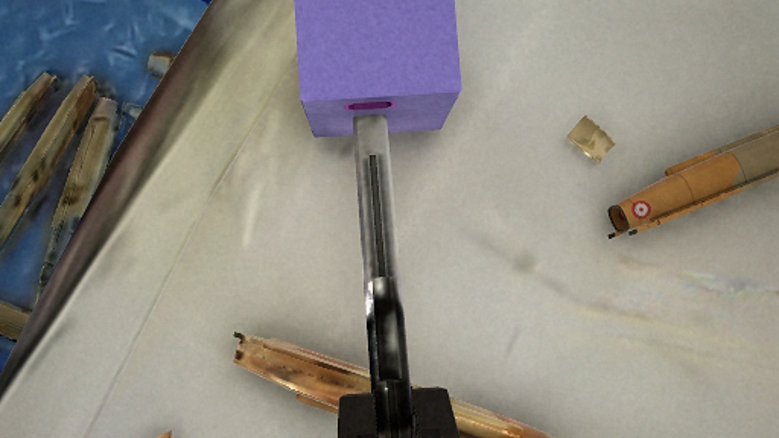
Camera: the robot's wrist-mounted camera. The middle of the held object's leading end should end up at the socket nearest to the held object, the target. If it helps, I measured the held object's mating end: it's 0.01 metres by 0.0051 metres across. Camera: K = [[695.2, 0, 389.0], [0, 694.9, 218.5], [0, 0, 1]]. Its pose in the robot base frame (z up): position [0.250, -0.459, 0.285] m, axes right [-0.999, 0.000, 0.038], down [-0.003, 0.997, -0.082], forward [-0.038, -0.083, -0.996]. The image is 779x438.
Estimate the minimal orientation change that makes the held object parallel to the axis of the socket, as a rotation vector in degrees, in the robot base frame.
[-17, -1, 0]

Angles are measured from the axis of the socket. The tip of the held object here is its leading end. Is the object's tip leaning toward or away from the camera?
It's leaning away from the camera.

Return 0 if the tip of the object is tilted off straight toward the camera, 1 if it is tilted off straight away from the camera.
1

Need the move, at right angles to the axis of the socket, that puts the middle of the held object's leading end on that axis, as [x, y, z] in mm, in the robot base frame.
[-0.6, 0.0, -2.0]

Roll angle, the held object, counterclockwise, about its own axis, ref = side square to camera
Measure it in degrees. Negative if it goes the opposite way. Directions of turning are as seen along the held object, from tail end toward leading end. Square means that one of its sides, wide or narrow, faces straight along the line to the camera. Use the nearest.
-2
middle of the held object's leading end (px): [369, 119]
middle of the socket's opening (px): [370, 105]
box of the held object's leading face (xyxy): [352, 114, 386, 123]
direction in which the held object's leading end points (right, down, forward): [-0.08, -0.93, 0.36]
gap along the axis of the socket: 4.4 mm
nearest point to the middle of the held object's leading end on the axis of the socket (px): [371, 120]
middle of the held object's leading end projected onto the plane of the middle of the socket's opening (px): [368, 104]
